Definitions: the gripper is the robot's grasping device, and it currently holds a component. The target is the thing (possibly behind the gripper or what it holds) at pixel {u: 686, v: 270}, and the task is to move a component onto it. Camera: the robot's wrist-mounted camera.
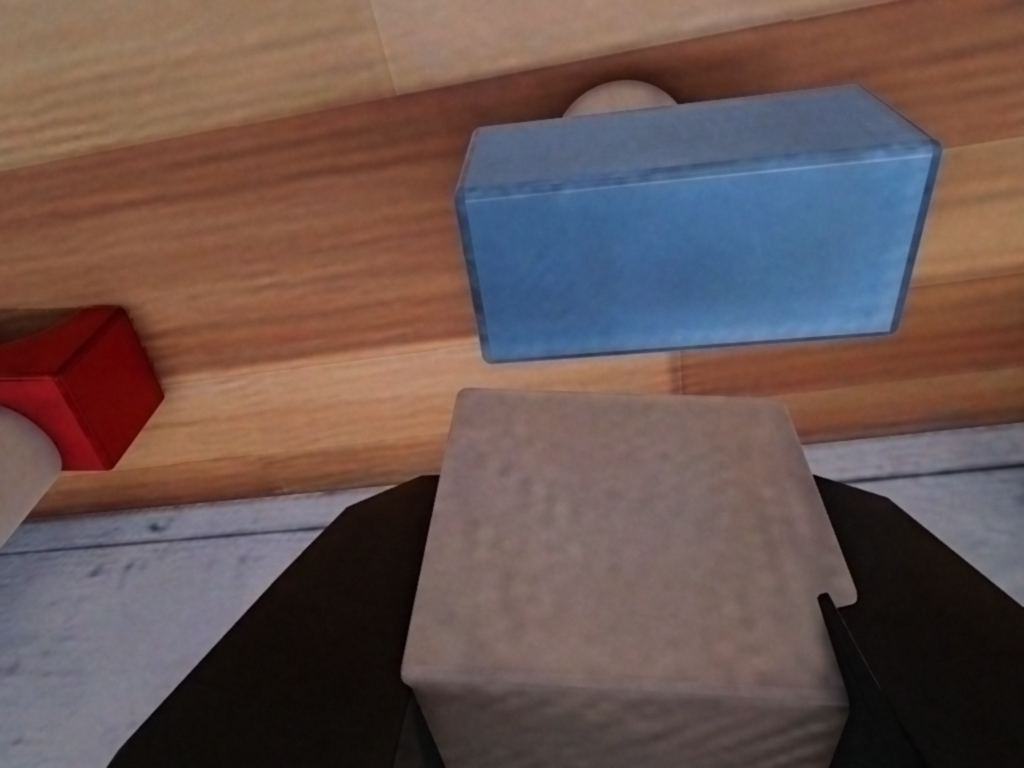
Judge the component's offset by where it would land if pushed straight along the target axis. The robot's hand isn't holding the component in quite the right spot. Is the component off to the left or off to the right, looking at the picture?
It's off to the left.
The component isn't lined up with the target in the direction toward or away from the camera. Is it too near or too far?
Too far
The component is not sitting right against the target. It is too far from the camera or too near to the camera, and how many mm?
Too far from the camera, by 5.5 mm.
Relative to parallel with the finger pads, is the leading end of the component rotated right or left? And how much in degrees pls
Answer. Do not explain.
0 deg
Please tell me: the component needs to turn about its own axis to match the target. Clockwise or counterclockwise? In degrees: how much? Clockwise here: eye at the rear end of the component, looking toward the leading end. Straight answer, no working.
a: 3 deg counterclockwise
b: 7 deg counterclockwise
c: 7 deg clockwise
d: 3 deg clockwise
b
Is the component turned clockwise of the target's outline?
Yes.
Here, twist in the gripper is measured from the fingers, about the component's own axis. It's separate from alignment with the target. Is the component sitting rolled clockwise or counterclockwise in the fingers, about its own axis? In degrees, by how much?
clockwise, 6 deg
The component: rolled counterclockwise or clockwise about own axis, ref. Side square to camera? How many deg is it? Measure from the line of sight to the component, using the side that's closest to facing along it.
clockwise, 6 deg
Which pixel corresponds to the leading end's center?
(606, 497)
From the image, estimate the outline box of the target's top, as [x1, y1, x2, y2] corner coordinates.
[449, 142, 950, 369]
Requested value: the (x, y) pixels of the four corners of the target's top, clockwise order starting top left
(449, 193), (950, 142), (900, 340), (483, 369)
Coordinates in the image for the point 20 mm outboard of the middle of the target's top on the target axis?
(712, 355)
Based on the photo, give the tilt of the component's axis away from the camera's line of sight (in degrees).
48 deg
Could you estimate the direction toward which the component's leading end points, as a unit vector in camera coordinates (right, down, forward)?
[0.07, -0.62, 0.78]
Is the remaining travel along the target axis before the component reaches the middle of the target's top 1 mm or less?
no
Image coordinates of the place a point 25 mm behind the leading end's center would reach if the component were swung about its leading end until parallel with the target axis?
(623, 740)
